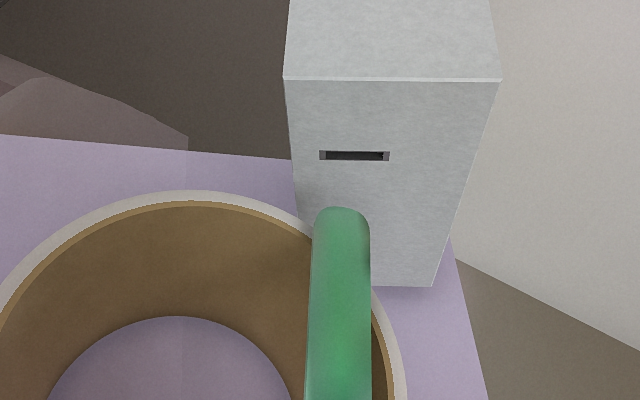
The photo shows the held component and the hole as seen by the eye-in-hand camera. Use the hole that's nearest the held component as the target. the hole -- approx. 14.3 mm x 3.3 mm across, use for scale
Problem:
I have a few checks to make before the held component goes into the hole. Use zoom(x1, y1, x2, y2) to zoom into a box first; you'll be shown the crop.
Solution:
zoom(210, 40, 570, 400)
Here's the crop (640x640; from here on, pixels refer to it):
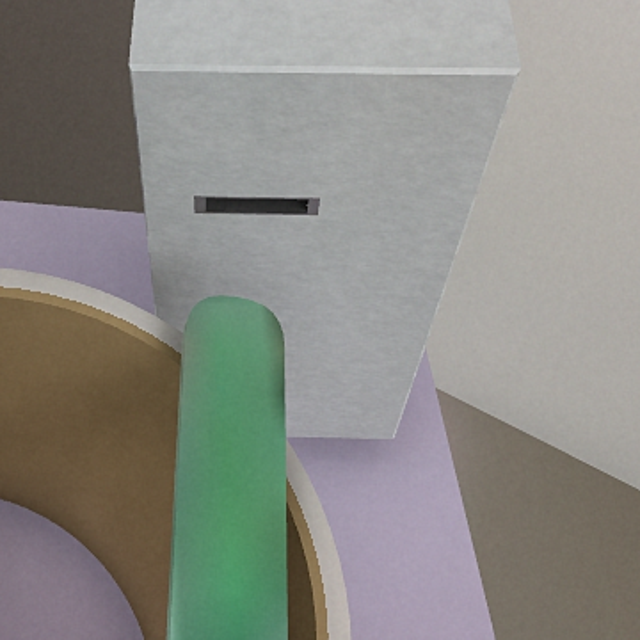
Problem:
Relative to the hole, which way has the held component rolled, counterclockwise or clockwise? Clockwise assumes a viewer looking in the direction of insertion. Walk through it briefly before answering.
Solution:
Across its leading end, its midline runs from [198, 295] to [270, 306]
Matched to the hole, that would run from [197, 299] to [271, 301]
So it's rolled about 14° clockwise
Answer: clockwise
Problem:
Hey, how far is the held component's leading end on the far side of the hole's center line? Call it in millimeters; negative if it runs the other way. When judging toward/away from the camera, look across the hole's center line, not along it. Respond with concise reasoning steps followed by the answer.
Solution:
Leading end at [234, 300], hole at [256, 205]
Gap along the axis ≈ 15.9 mm
Pushed straight in, it lands at [236, 203]
Its miss has a component of 2.0 px towards the camera
Scale that way ≈ 4.35 px/mm
Offset = 2.0 / 4.35 = 0.5 mm
Answer: -0.5
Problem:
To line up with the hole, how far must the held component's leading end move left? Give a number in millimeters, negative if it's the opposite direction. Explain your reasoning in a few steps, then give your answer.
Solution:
Leading end at [234, 300], hole at [256, 205]
Gap along the axis ≈ 15.9 mm
Pushed straight in, it lands at [236, 203]
Its miss has a component of 20.2 px left
Scale that way ≈ 7.18 px/mm
Offset = 20.2 / 7.18 = 2.8 mm
Answer: -2.8
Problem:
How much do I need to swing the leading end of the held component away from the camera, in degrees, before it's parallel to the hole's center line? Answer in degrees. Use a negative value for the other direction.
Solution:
0
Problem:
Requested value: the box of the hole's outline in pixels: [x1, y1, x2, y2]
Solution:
[205, 197, 308, 213]
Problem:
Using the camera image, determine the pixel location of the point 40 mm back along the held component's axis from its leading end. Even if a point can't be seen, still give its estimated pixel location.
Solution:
[227, 610]
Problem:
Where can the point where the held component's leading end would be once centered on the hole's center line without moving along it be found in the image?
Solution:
[256, 302]
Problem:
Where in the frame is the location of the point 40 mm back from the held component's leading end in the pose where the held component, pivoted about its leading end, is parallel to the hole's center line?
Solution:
[228, 610]
